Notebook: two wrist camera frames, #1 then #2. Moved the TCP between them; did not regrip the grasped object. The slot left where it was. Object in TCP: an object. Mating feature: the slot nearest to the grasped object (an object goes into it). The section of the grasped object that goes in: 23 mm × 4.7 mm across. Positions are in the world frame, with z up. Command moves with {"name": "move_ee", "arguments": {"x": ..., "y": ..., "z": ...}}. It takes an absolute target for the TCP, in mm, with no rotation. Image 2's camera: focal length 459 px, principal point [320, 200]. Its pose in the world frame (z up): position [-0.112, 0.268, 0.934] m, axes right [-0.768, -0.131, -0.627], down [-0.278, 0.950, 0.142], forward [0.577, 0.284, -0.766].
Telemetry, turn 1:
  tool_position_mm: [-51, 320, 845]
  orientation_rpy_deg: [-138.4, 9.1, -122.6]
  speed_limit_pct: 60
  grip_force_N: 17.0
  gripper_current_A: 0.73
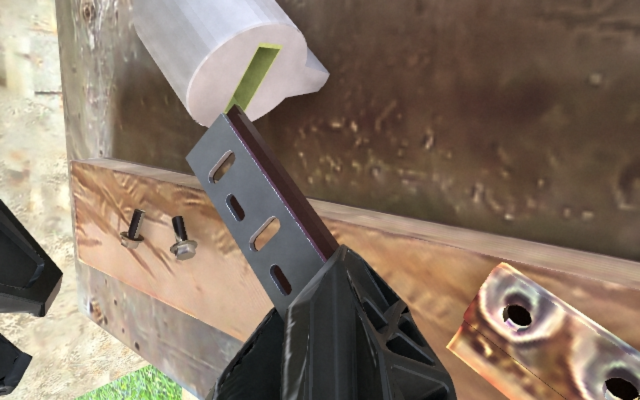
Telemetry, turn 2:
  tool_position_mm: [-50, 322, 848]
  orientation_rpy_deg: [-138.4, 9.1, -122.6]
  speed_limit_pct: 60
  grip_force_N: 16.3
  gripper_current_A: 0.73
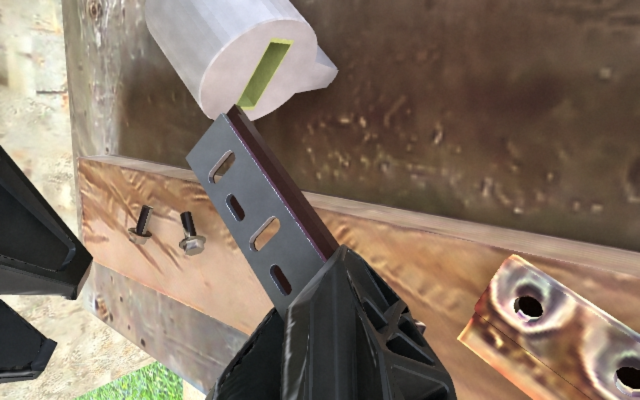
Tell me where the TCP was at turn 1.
[-51, 320, 845]
